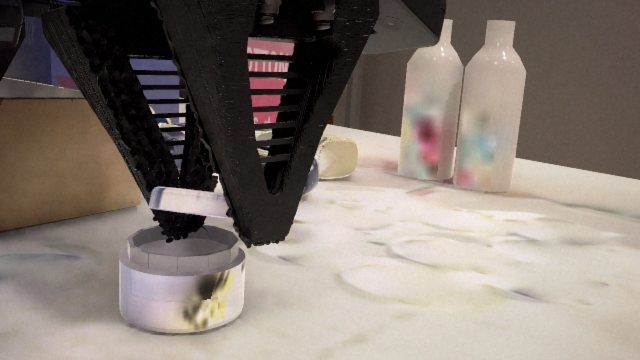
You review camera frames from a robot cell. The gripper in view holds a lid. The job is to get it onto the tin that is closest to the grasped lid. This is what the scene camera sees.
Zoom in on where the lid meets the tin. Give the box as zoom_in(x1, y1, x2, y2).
zoom_in(20, 40, 340, 360)
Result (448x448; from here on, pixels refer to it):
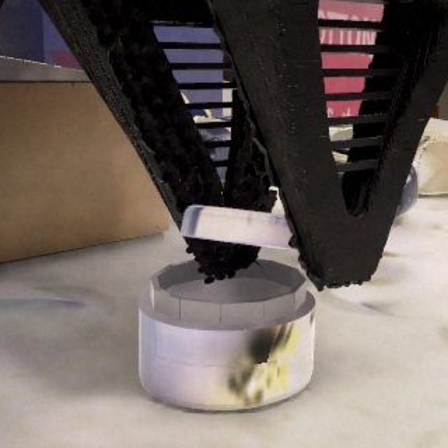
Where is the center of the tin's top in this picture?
(229, 278)
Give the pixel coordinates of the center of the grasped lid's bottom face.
(275, 248)
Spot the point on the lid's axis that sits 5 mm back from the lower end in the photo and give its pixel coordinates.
(278, 226)
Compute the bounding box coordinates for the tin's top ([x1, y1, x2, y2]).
[151, 256, 305, 303]
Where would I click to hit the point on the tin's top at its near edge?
(226, 303)
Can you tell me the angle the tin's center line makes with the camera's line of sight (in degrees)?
72
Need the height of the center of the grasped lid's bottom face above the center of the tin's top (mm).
9.1
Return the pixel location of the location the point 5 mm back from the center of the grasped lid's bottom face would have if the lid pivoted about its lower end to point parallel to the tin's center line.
(276, 226)
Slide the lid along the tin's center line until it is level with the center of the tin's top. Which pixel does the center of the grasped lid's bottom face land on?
(274, 286)
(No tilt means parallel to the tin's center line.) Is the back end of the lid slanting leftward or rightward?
It slants rightward.
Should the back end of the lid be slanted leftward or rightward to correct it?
It should be slanted leftward.
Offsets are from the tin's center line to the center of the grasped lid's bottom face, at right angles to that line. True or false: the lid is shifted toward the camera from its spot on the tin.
True
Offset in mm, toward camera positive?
6.3 mm
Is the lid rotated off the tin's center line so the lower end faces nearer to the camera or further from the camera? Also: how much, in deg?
16 deg nearer
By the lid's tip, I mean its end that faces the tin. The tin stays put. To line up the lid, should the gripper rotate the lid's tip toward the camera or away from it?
Rotate the tip 16° away from the camera.
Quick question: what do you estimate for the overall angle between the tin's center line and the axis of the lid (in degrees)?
17
